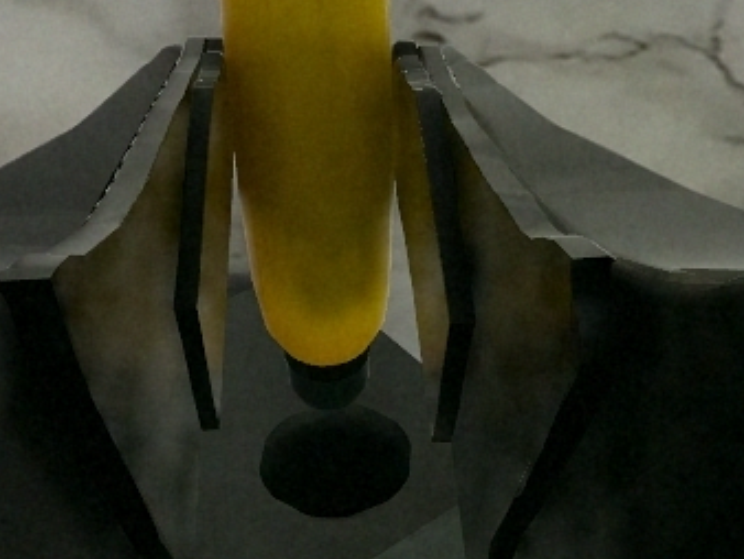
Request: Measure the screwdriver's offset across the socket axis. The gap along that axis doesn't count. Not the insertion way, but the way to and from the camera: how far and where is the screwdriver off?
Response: 3.2 mm too far from the camera
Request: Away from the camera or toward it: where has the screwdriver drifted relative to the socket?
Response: Away from it
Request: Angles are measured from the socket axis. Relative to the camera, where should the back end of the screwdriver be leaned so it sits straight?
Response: Away from the camera
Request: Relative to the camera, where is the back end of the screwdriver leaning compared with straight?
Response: Toward the camera
